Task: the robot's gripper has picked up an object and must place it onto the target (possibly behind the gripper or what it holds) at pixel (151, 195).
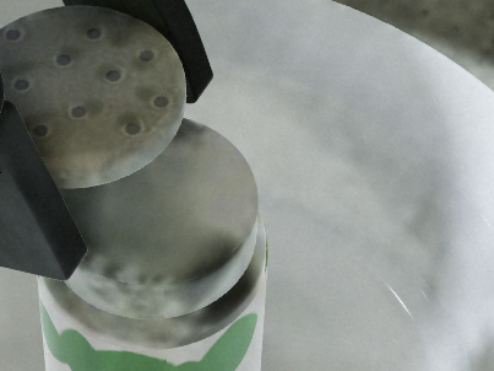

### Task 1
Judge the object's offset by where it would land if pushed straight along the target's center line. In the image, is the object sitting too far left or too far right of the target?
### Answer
Left
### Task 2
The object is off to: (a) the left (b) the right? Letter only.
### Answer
a
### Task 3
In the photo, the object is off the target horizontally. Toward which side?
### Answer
The left side
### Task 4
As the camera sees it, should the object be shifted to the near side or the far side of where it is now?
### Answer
the far side
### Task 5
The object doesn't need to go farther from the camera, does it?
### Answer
Yes, it does.
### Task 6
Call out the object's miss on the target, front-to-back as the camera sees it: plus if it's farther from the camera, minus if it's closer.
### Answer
-5 mm
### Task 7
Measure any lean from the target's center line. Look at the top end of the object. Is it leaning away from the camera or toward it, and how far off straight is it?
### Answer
Away from the camera, 3 degrees
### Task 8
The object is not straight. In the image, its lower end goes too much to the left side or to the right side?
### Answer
right
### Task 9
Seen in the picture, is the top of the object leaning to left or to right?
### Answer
left
